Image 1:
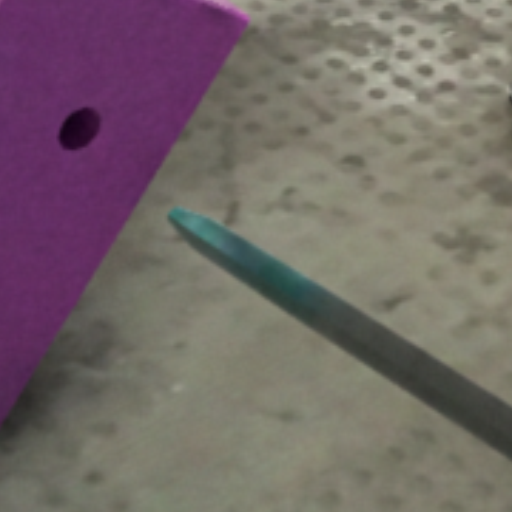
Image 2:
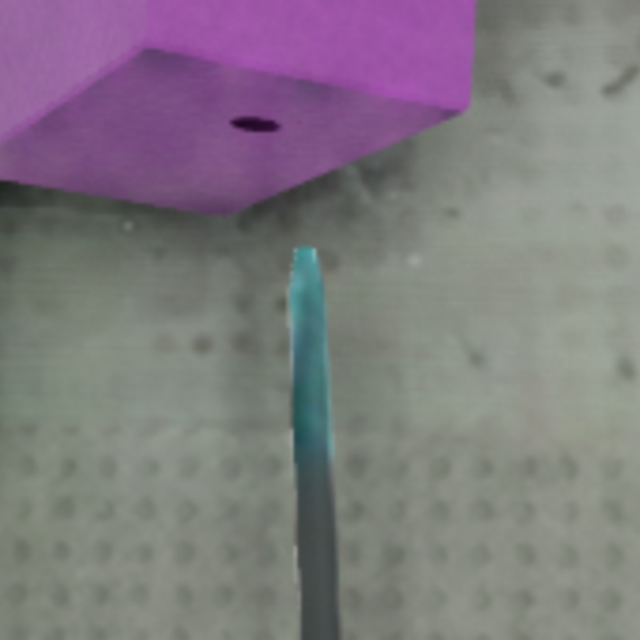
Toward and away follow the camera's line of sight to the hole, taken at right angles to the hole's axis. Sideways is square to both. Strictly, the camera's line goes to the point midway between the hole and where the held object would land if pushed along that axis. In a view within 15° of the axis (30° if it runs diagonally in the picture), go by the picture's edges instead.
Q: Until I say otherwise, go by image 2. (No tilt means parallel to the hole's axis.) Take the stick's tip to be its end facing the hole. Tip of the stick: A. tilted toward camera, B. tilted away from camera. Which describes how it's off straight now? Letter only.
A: B

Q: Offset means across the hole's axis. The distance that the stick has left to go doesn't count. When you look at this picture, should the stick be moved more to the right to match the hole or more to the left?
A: left

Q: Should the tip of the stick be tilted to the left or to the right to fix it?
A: The tip should be tilted to the right.

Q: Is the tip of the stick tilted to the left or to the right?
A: The tip is tilted to the left.

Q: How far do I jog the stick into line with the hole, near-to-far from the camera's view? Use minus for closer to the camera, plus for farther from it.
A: -4.6 mm

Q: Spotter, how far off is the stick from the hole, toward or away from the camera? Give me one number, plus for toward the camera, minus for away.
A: -4.6 mm

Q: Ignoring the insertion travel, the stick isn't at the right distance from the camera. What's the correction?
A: Bring it closer to the camera.
